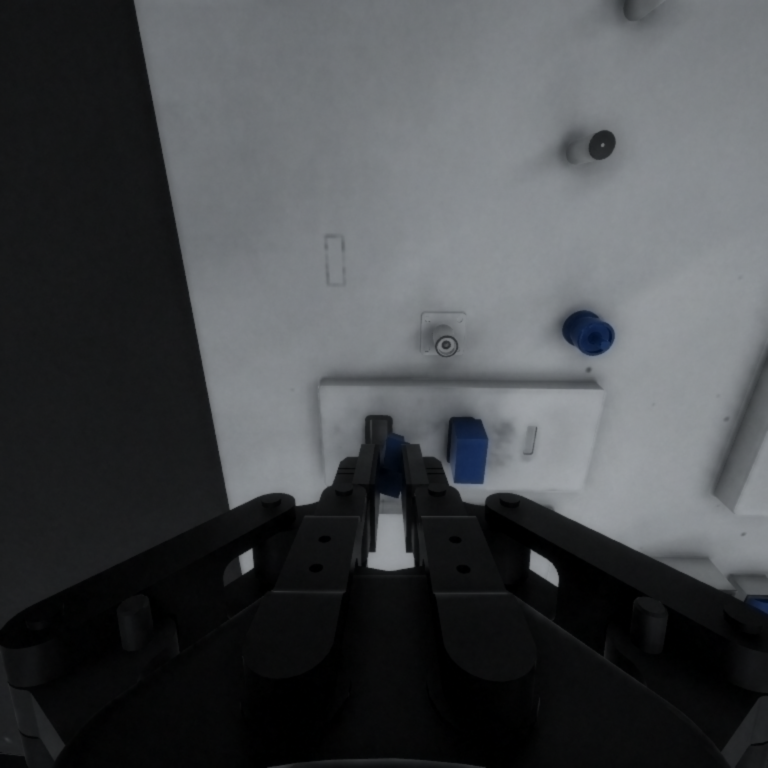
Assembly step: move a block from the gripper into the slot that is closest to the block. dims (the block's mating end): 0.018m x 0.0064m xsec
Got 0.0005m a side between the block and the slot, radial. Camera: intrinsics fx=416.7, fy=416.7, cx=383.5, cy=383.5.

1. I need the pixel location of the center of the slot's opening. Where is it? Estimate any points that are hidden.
(378, 439)
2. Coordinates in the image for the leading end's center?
(390, 453)
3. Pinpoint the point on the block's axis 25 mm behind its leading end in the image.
(390, 481)
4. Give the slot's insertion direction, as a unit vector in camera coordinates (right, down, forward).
[0.03, -0.40, 0.91]
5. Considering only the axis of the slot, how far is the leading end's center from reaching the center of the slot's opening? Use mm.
7.4 mm
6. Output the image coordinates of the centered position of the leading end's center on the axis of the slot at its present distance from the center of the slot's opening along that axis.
(378, 448)
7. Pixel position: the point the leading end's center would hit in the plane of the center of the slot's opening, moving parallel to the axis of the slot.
(390, 443)
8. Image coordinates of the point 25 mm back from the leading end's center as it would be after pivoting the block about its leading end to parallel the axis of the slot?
(388, 491)
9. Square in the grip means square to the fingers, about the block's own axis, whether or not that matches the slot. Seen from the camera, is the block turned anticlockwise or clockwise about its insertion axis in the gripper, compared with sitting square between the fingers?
Clockwise
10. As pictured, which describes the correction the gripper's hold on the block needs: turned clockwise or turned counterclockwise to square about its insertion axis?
It needs to be turned counterclockwise.
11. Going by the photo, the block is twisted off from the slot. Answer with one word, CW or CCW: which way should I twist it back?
CCW
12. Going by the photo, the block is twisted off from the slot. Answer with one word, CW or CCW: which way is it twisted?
CW
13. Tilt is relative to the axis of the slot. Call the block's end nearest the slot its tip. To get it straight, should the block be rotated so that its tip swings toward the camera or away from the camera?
Toward the camera
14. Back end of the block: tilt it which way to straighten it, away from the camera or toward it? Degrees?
Away from the camera, 10°
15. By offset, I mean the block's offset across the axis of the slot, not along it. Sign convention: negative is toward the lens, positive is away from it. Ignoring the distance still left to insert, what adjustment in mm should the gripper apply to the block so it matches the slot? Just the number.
-1.8
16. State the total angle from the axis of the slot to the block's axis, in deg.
10°
